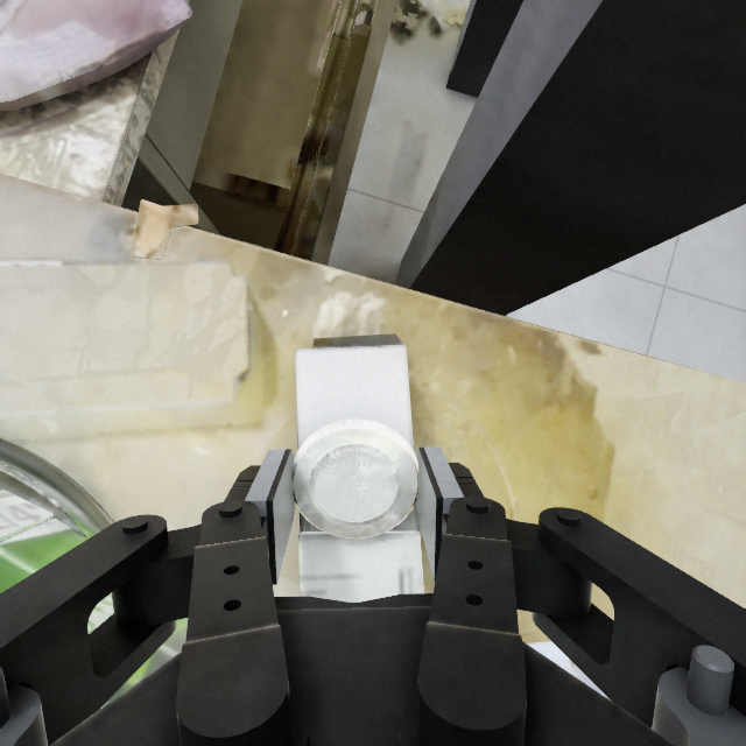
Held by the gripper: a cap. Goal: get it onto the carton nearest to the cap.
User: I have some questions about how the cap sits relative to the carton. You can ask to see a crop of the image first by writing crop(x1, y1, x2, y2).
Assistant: crop(150, 210, 550, 610)
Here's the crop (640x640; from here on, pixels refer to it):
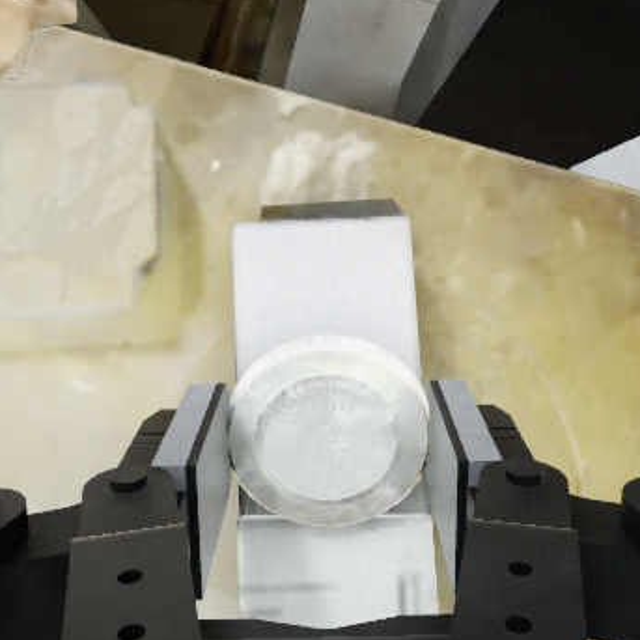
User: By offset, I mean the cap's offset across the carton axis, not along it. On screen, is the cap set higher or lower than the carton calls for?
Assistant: lower
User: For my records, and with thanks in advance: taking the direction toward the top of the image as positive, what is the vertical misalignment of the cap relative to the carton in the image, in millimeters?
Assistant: -10.0 mm
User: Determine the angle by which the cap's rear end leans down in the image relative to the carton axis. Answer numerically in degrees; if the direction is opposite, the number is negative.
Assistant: 20
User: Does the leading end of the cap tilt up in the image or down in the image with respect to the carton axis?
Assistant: up
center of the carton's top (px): (329, 371)
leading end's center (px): (329, 427)
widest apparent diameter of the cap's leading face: 205 px
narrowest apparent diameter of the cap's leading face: 180 px
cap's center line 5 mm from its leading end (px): (329, 440)
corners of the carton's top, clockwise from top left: (227, 221), (417, 214), (432, 517), (239, 529)
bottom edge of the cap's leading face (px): (329, 514)
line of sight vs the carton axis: 6 degrees
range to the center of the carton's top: 16.9 cm
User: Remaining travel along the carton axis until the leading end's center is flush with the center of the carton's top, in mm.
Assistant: Can't tell exactly when looking along the axis: probably 0 to 16 mm. A side view would help.
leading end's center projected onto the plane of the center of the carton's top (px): (327, 421)
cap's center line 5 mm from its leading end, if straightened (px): (329, 431)
